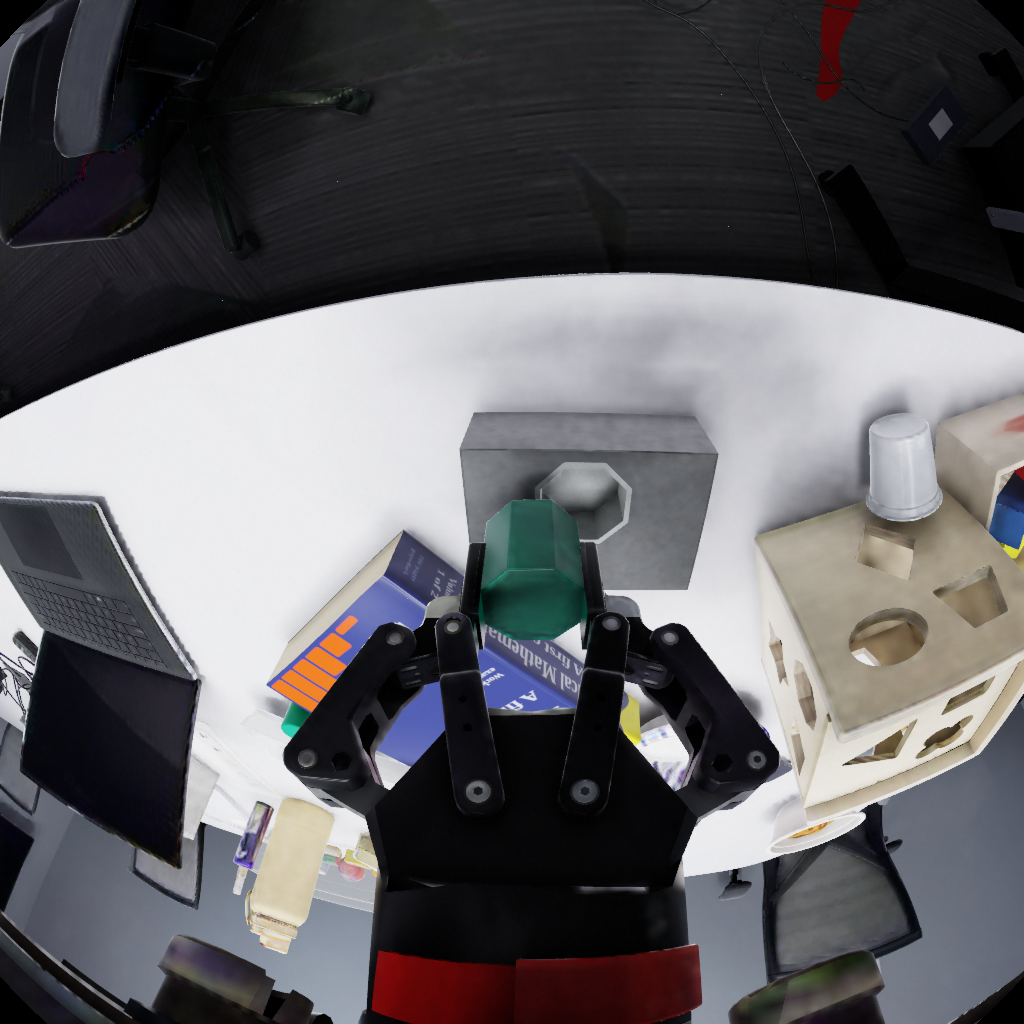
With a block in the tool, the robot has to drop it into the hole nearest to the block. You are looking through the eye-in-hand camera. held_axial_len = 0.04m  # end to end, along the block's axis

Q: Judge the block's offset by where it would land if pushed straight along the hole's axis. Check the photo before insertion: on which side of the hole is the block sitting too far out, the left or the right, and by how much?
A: The left, 22.1 mm

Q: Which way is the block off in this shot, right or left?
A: It's off to the left.

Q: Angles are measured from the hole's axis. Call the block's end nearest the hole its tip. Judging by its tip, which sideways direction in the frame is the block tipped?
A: Left

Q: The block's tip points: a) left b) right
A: a

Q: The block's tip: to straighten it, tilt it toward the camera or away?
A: Away, by 2°.
